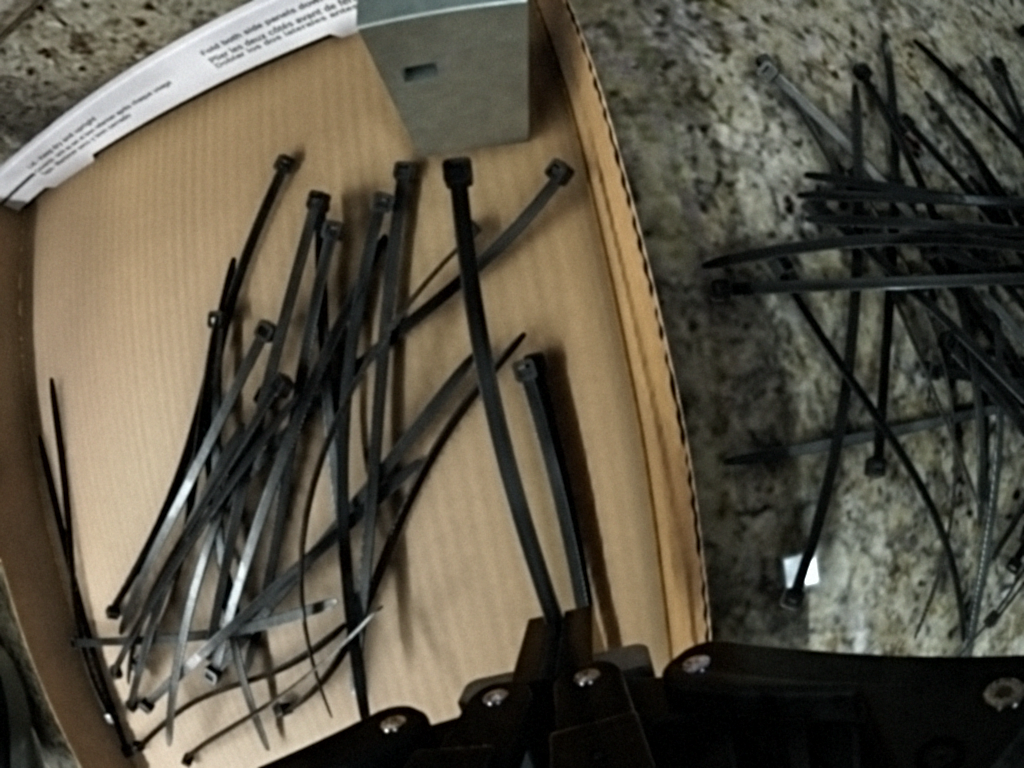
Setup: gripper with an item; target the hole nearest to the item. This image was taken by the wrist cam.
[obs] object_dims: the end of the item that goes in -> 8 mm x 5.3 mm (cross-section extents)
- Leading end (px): [455, 159]
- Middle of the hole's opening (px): [419, 72]
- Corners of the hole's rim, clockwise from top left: [399, 68], [435, 62], [439, 76], [404, 82]
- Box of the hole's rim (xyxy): [399, 62, 439, 82]
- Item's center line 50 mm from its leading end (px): [506, 346]
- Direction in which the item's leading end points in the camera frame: [-0.26, -0.96, 0.03]
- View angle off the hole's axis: 54°
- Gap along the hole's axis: 29.6 mm
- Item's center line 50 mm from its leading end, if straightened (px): [476, 352]
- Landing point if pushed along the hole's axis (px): [445, 67]

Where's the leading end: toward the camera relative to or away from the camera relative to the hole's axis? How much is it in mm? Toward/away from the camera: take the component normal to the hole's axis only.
Toward, 1.0 mm

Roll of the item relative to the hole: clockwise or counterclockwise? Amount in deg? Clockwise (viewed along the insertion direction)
Clockwise, 2°

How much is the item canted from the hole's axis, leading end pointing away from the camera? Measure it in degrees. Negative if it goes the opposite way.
+2

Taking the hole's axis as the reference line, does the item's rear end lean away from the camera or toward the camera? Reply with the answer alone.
Toward

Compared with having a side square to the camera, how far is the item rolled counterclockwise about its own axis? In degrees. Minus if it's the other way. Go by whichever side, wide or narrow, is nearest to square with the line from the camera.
-1

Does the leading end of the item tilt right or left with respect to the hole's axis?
Left

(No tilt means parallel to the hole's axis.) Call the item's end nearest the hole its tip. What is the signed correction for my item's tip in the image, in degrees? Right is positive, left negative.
8°
